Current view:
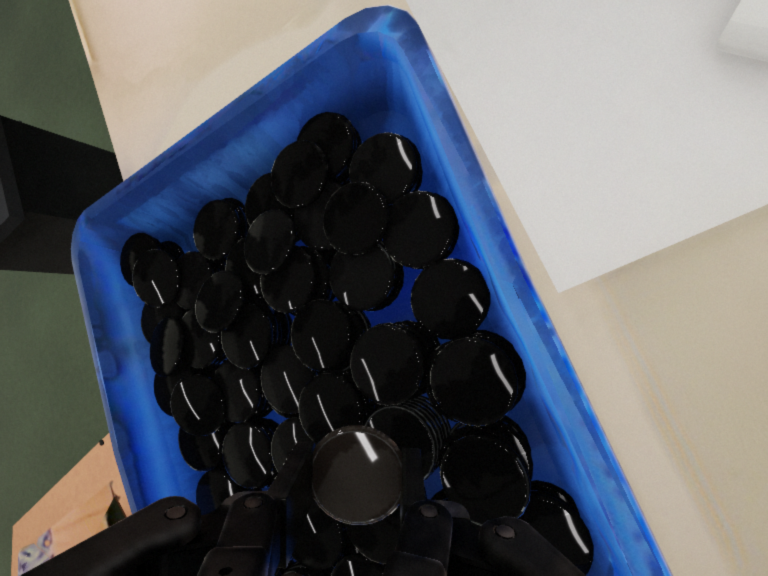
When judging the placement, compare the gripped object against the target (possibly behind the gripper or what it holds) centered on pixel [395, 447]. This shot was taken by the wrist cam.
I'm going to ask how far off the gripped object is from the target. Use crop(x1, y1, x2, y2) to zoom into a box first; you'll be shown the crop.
crop(320, 370, 500, 550)
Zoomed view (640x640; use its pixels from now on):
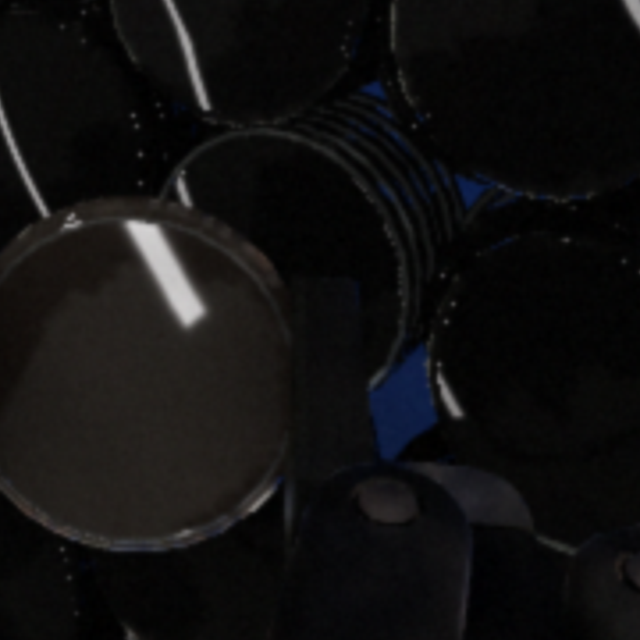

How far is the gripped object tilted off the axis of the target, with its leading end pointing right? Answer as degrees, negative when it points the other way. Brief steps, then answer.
Leading end at (134, 365)
10 mm back along its center line: (122, 416)
If it were straight, that would be at (85, 402)
The difference has a component of 33.3 px right
At about 9.15 px/mm, that's 33.3 / 9.15 = 3.6 mm
Its back end leans asin(3.6 / 10) = 21° that way, so its leading end points left
Answer: -21

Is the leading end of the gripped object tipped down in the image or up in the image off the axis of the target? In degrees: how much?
Up, 5°

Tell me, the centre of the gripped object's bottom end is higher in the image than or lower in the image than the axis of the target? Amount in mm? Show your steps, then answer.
Leading end at (134, 365), target at (268, 276)
Gap along the axis ≈ 35.2 mm
Pushed straight on, it lands at (268, 262)
Its miss has a component of 13.7 px up in the image
Scale that way ≈ 8.09 px/mm
Offset = 13.7 / 8.09 = 1.7 mm
Answer: Higher, 1.7 mm
